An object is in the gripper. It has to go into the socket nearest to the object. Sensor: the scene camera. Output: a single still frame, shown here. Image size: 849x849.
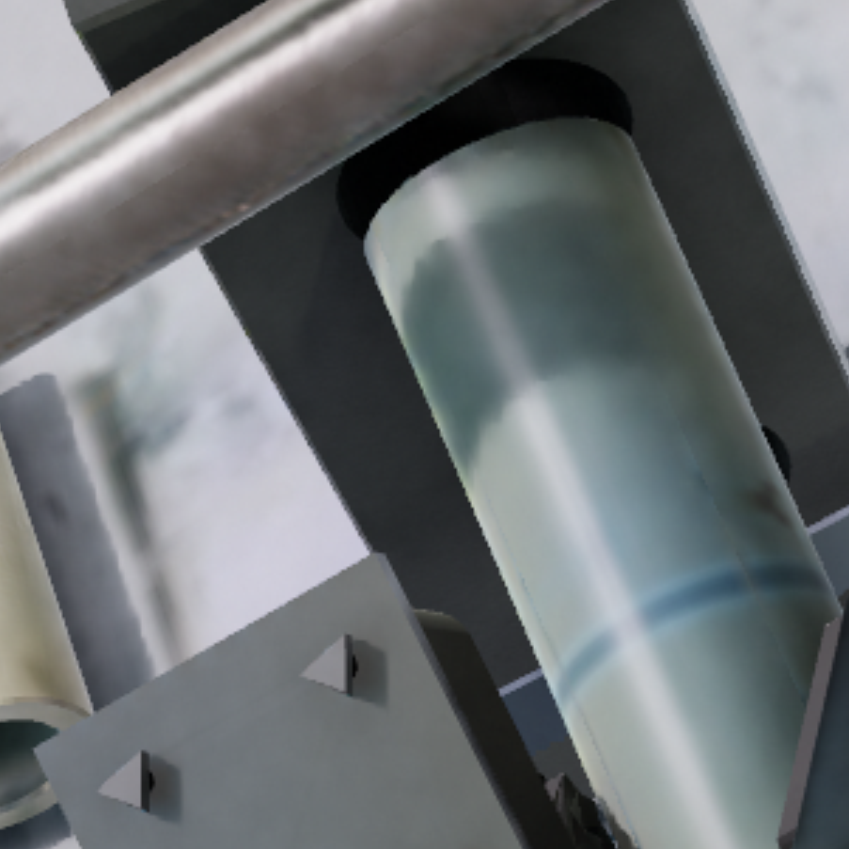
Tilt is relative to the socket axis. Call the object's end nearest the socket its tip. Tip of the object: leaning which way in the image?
Left
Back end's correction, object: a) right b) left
b
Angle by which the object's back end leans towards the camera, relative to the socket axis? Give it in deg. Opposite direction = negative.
-9
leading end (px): (498, 196)
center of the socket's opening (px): (485, 159)
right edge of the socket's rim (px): (630, 104)
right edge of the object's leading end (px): (632, 139)
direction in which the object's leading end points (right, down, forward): [-0.37, -0.84, 0.41]
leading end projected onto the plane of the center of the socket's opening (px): (484, 160)
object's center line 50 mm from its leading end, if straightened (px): (682, 678)
